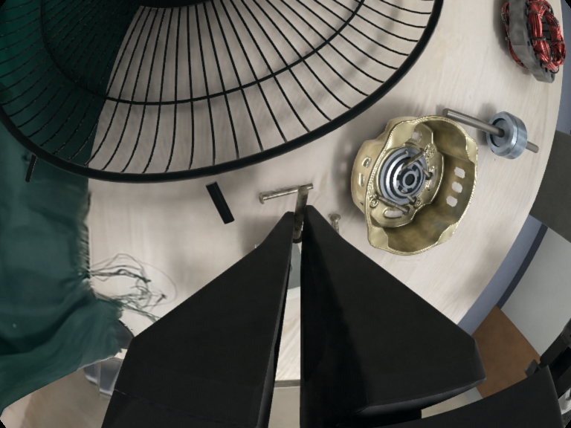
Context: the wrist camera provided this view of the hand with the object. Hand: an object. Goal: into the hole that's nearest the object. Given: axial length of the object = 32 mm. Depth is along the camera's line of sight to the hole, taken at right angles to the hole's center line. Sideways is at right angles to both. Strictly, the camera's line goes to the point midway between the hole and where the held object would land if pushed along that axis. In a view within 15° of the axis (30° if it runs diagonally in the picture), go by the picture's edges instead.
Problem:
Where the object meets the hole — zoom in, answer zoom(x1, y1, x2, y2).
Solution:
zoom(260, 190, 360, 290)
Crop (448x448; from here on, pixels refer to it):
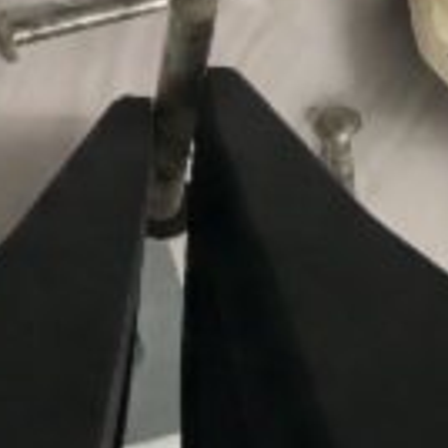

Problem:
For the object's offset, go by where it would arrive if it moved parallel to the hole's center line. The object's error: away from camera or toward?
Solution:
Away from the camera.

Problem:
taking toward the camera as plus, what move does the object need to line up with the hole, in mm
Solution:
+2.8 mm

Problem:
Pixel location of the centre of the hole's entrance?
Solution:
(101, 351)

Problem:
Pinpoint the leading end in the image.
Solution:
(158, 216)

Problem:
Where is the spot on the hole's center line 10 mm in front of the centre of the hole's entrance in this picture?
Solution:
(116, 323)

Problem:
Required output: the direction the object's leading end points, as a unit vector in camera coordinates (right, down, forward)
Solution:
[-0.05, 0.57, 0.82]

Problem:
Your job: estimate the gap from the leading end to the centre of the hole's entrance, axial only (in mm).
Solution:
31.9 mm

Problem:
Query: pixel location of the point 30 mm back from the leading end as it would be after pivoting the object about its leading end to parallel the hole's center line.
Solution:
(243, 41)

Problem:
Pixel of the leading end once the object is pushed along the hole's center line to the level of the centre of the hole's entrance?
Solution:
(102, 328)
